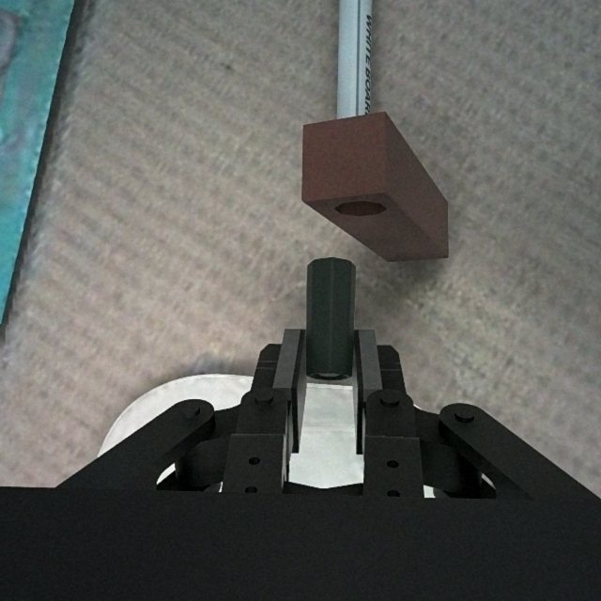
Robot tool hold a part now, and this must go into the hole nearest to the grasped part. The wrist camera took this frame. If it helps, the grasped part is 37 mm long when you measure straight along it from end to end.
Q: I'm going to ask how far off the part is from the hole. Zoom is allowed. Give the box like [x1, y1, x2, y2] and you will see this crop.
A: [230, 170, 490, 430]
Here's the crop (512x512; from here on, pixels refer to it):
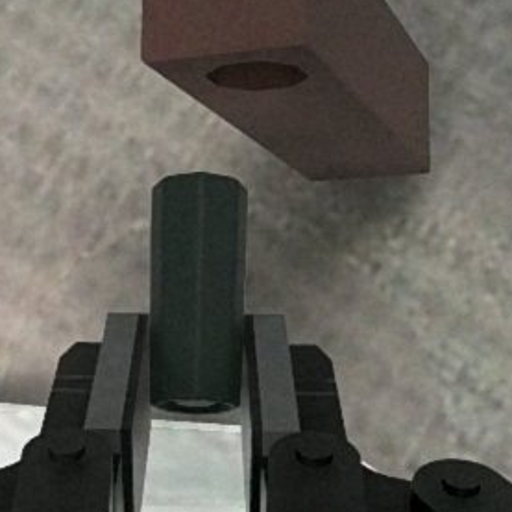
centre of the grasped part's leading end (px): (199, 188)
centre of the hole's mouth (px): (256, 76)
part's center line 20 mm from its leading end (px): (197, 305)
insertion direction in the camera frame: [0.02, -0.99, 0.15]
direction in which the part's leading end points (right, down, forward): [0.03, -0.95, 0.30]
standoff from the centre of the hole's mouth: 19 mm
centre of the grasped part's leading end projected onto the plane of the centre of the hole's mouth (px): (201, 76)
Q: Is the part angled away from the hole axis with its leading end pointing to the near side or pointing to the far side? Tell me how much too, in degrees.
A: 9 deg to the far side
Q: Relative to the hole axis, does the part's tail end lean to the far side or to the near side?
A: near side
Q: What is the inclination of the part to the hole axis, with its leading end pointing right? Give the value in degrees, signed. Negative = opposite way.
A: 0
